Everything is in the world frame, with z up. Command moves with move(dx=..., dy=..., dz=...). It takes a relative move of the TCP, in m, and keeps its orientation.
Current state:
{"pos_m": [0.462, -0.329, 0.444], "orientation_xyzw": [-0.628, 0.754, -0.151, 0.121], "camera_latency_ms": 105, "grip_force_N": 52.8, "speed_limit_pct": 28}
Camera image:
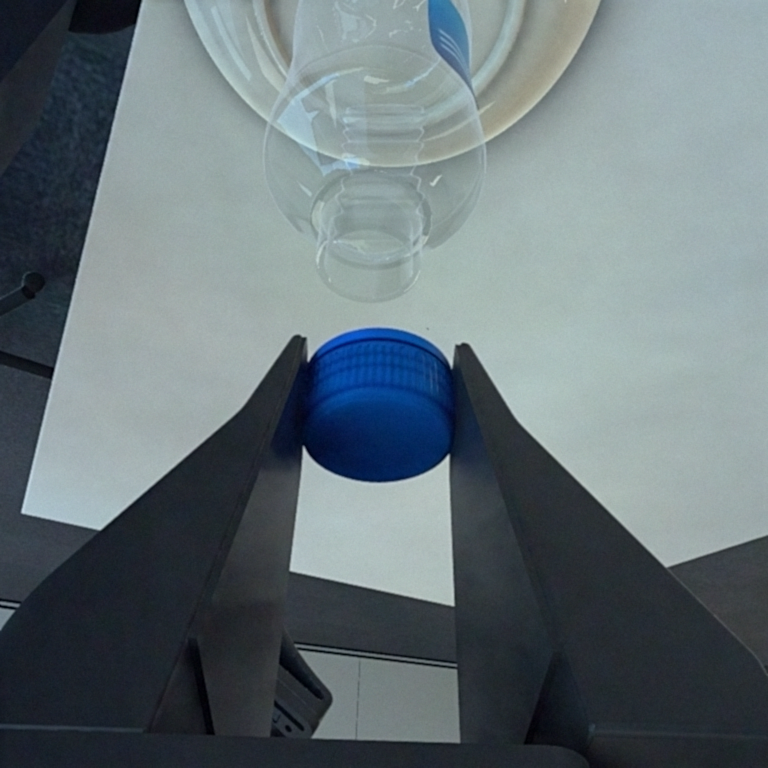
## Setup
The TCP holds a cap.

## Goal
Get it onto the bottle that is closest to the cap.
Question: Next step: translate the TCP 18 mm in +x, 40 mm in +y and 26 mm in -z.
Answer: move(dx=0.018, dy=0.040, dz=-0.026)
